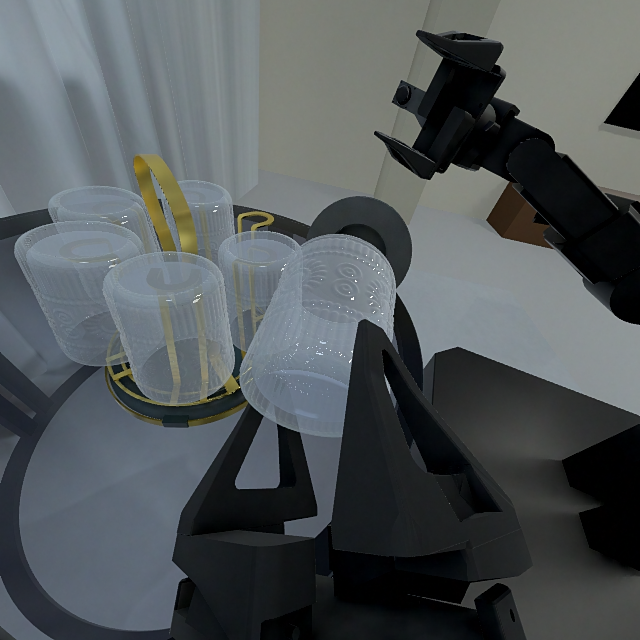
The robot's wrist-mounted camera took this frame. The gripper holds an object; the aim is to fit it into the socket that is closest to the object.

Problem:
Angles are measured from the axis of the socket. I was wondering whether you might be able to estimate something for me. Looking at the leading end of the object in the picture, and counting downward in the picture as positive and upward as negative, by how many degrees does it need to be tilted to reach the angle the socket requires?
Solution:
+19°

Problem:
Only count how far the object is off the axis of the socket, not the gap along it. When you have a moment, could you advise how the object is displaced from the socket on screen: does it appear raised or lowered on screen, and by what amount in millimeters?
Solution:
Raised, 12 mm

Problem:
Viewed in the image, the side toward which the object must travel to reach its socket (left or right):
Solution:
Left

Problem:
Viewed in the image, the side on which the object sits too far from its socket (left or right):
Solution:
Right

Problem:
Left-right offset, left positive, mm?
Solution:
-11 mm

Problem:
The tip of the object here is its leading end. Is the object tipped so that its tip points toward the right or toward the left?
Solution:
Its tip points toward the left.

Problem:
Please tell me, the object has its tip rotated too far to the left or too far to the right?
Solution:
Too far to the left.

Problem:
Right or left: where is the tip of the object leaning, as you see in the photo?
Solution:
left
